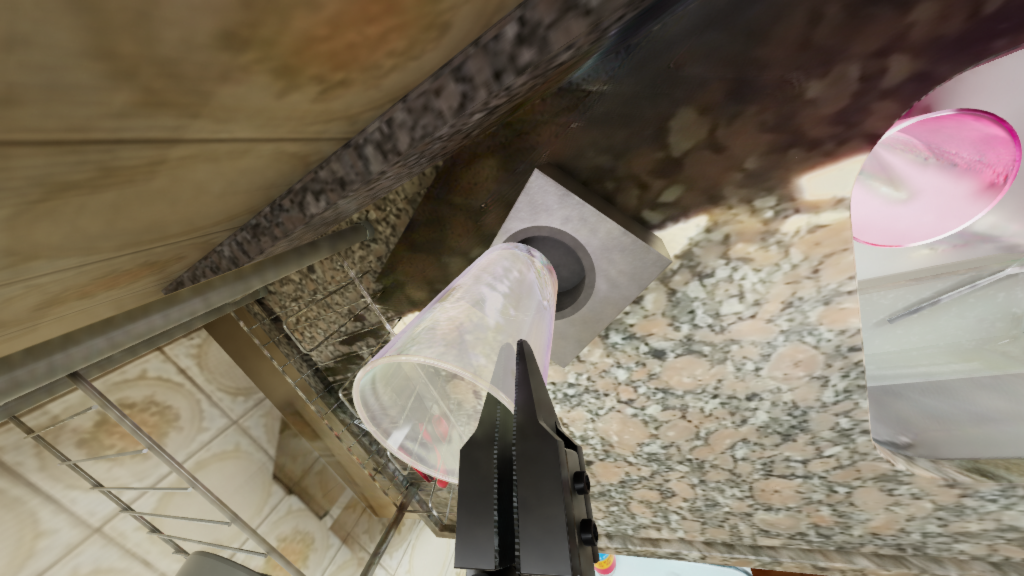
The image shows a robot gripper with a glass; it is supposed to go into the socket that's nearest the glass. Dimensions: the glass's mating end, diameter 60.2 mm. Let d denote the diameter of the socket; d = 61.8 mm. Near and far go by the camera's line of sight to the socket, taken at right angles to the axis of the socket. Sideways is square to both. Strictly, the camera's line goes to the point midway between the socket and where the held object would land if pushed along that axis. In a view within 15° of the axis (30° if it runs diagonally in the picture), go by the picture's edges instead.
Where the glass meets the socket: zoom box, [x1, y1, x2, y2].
[330, 130, 690, 490]
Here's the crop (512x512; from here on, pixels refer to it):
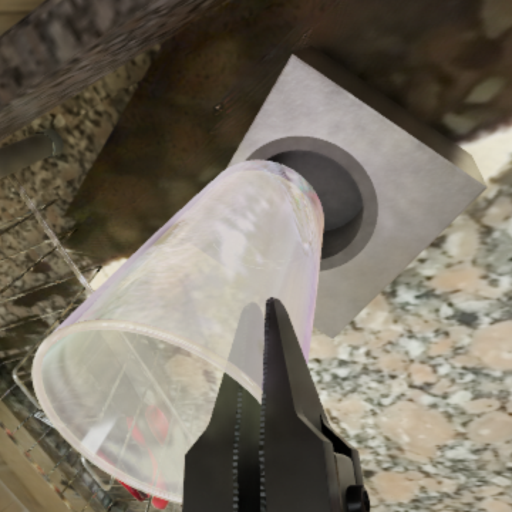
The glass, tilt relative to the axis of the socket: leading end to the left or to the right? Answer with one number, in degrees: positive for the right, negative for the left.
-3
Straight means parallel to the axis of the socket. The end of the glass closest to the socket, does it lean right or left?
It leans left.
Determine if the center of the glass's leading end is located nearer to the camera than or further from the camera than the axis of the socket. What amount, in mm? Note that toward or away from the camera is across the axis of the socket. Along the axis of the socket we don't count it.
1 mm nearer
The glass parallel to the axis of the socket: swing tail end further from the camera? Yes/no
no
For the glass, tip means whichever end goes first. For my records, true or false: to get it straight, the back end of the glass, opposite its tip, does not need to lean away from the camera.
True
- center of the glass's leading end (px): [264, 214]
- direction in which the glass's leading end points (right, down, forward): [0.25, -0.50, 0.83]
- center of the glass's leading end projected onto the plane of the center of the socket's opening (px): [277, 194]
